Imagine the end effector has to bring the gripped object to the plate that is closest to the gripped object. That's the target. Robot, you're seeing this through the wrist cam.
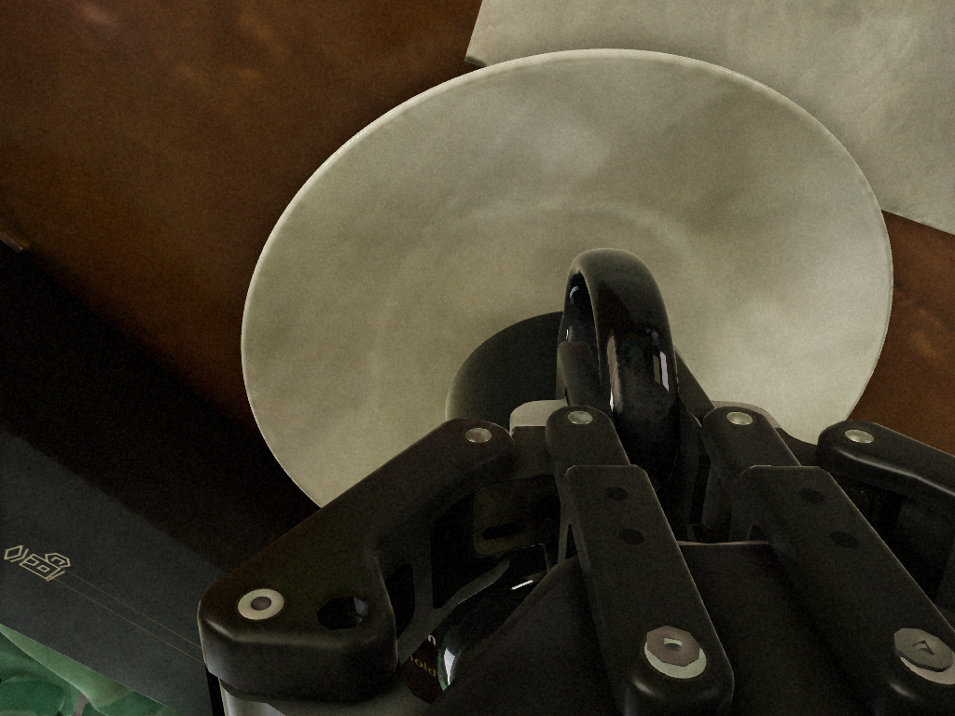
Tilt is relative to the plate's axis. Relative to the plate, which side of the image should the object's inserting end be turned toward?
Left
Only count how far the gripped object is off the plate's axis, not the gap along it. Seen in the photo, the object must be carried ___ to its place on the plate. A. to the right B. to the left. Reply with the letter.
A
